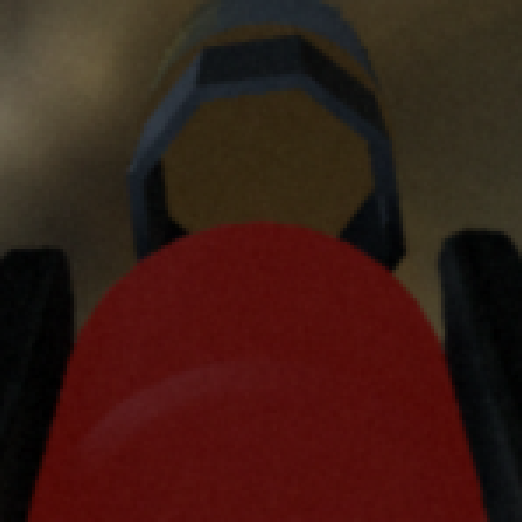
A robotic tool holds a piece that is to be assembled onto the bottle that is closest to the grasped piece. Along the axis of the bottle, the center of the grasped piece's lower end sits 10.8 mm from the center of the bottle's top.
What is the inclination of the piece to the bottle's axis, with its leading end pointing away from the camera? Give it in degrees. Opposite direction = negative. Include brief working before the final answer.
Leading end at (257, 403)
10 mm back along its center line: (257, 489)
If it were straight, that would be at (257, 476)
The difference has a component of 13.6 px away from the camera
At about 14.28 px/mm, that's 13.6 / 14.28 = 1.0 mm
Its tail end leans asin(1.0 / 10) = 6° that way, so its leading end points toward the camera
So: -6
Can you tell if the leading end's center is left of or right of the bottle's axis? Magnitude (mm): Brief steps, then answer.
Leading end at (257, 403), bottle at (266, 216)
Gap along the axis ≈ 10.8 mm
Pushed straight on, it lands at (257, 340)
Its miss has a component of 9.6 px left
Scale that way ≈ 10.88 px/mm
Offset = 9.6 / 10.88 = 0.9 mm
So: 0.9 mm left
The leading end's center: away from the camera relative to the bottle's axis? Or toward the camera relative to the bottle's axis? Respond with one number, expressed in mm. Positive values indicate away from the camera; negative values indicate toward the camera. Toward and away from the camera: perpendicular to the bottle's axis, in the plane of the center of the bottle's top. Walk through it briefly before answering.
Leading end at (257, 403), bottle at (266, 216)
Gap along the axis ≈ 10.8 mm
Pushed straight on, it lands at (257, 340)
Its miss has a component of 123.9 px away from the camera
Scale that way ≈ 11.3 px/mm
Offset = 123.9 / 11.3 = 11.0 mm
So: 11.0
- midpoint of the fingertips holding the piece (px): (256, 286)
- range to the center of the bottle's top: 11.8 cm
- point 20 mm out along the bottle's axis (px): (268, 316)
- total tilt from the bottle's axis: 5°
